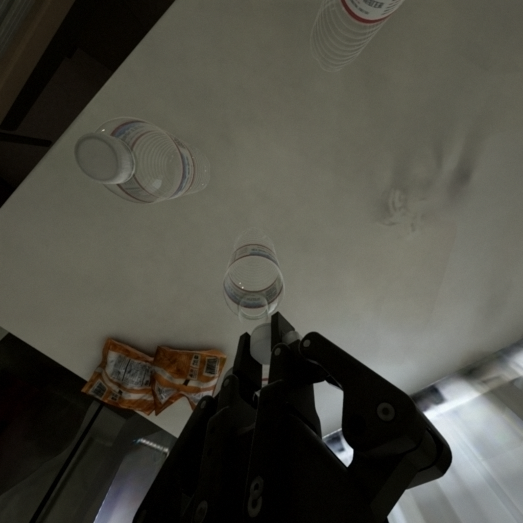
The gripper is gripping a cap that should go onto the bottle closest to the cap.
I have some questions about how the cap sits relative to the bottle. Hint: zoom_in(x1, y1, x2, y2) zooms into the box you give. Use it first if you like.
zoom_in(220, 260, 320, 360)
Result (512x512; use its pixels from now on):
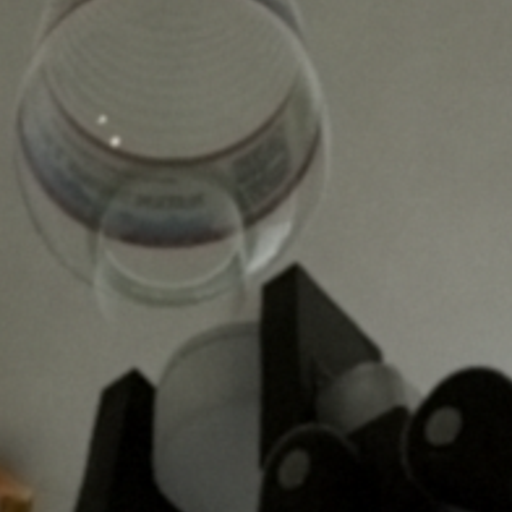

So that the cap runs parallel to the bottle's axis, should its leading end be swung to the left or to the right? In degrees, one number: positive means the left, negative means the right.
2

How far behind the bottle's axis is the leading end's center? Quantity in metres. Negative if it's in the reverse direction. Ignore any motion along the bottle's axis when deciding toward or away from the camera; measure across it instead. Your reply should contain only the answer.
0.0122
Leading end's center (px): (247, 395)
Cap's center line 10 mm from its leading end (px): (249, 445)
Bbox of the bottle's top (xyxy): [85, 161, 257, 308]
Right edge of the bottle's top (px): (258, 232)
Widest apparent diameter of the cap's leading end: 183 px
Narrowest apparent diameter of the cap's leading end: 143 px
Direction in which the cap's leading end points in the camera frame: [0.01, -0.39, 0.92]
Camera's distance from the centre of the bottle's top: 19.0 cm
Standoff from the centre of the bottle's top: 0.0256 m
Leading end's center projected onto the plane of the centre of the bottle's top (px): (238, 293)
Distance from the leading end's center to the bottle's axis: 0.0166 m
